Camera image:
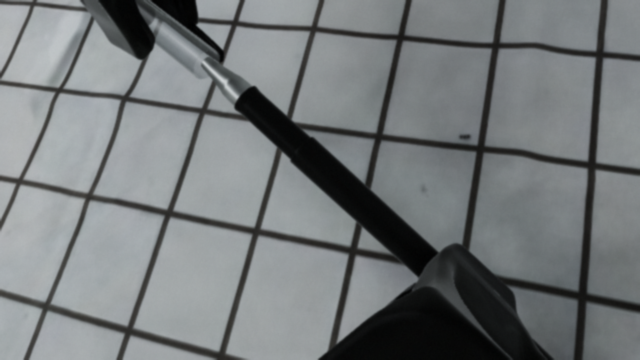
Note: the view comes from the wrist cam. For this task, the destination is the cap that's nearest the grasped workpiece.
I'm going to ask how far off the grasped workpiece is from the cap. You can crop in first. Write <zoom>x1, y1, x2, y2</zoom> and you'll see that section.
<zoom>160, 0, 300, 140</zoom>
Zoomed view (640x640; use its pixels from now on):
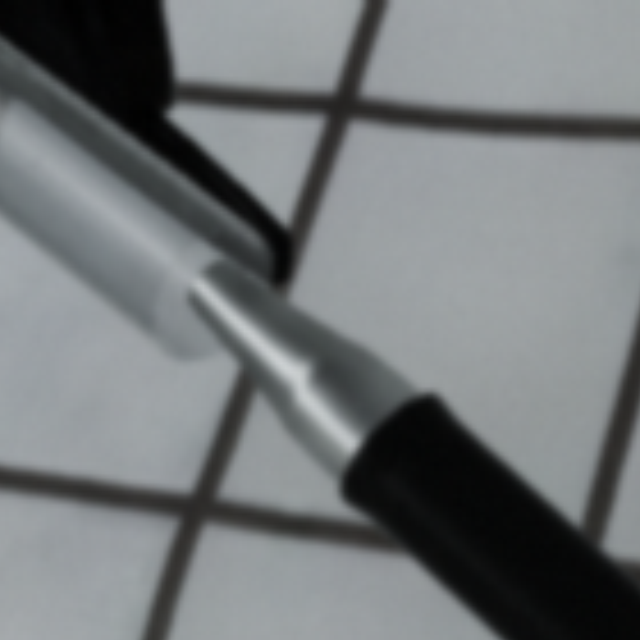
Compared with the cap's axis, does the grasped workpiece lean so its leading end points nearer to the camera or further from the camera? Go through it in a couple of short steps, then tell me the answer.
If it were straight, the grasped workpiece would be seen about 49° from end-on
It's seen about 67° from end-on
Its tail end leans 67 - 49 = 18° further from the camera, so its leading end points nearer to the camera
Final answer: nearer
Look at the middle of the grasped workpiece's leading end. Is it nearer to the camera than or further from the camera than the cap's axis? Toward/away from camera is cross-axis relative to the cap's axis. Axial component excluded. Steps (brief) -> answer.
Leading end at (205, 279), cap at (213, 295)
Gap along the axis ≈ 4.0 mm
Pushed straight in, it lands at (164, 247)
Its miss has a component of 67.9 px nearer to the camera
Scale that way ≈ 11.11 px/mm
Offset = 67.9 / 11.11 = 6.1 mm
Final answer: nearer
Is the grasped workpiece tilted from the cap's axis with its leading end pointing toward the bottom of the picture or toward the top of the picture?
up
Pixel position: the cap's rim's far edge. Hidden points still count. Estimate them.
(250, 324)
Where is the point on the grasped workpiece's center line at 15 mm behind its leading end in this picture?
(384, 442)
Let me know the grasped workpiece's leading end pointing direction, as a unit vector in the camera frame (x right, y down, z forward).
[-0.74, -0.67, 0.06]
